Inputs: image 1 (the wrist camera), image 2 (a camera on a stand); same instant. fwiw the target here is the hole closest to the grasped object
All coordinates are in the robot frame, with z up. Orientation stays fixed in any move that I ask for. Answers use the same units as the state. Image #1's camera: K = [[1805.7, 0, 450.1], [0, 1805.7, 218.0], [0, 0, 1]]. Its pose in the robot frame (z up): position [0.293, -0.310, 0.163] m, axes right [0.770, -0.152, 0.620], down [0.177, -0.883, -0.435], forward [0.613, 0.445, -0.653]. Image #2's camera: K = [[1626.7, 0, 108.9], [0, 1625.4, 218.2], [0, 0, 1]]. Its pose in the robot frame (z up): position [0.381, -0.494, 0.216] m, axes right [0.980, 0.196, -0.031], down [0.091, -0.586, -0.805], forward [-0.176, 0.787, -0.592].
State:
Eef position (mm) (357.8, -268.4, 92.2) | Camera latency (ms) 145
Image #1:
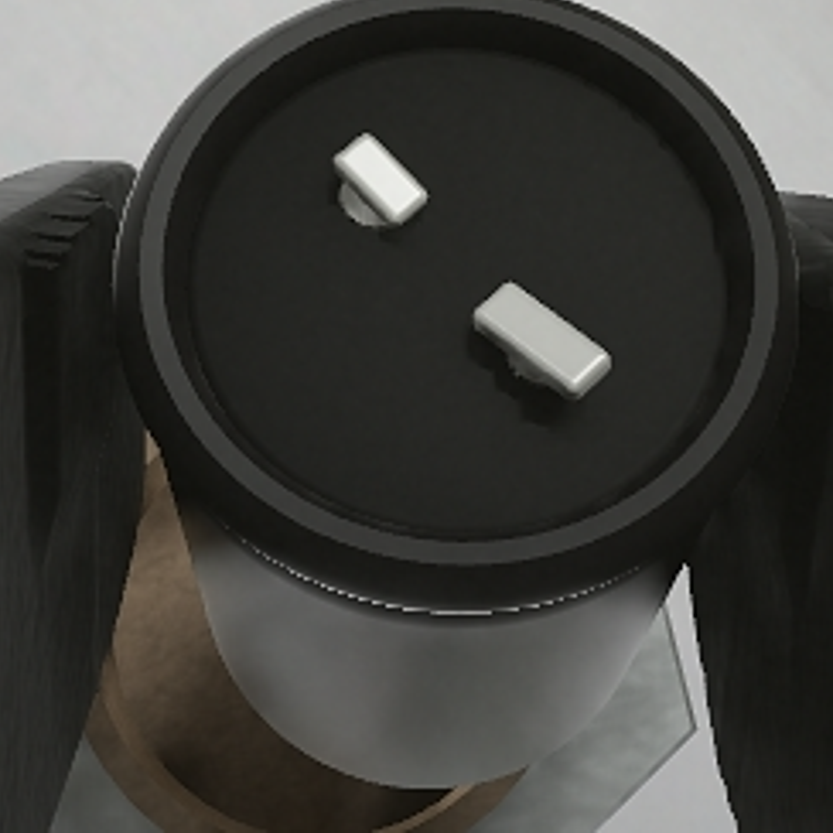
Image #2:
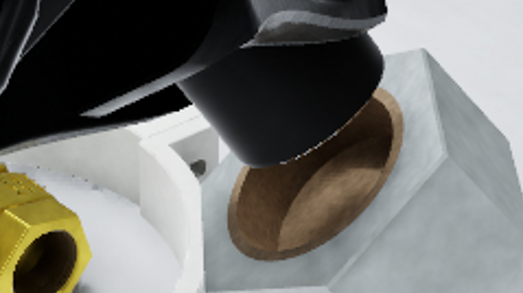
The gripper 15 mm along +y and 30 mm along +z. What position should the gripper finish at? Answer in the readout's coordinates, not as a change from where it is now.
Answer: (357.8, -253.4, 122.2)
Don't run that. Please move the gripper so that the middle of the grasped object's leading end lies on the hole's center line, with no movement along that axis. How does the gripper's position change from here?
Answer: (-5.5, -0.9, -4.6)
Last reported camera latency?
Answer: 145 ms
